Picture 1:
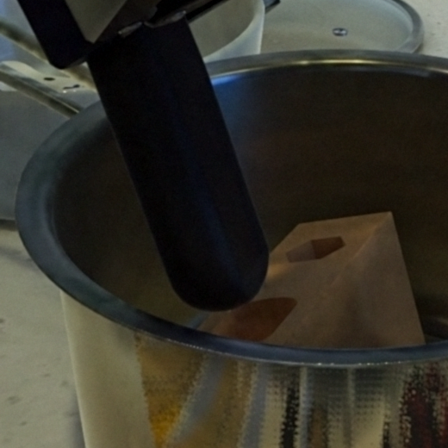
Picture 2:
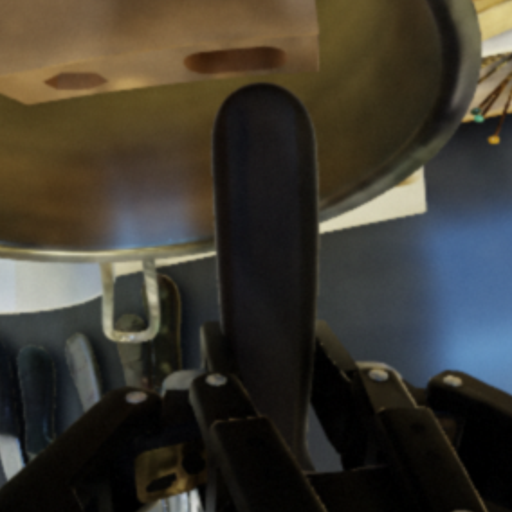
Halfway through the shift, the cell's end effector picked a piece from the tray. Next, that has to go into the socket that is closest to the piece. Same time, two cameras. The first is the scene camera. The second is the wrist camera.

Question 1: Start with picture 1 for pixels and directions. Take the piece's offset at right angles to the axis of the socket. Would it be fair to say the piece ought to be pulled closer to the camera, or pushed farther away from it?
pushed
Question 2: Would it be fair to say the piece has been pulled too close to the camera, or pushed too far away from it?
pulled
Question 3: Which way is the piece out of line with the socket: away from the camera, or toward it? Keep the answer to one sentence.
It is out of line toward the camera.
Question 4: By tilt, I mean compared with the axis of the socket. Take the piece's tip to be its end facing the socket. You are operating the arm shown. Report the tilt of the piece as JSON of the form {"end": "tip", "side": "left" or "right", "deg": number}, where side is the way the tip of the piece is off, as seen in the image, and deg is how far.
{"end": "tip", "side": "right", "deg": 3.1}
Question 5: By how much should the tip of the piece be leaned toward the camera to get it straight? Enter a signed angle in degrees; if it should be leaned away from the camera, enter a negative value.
-2.7°
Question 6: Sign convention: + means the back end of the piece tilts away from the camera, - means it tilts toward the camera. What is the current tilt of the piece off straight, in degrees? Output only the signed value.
+2.7
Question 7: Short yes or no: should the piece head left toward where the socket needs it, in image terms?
No
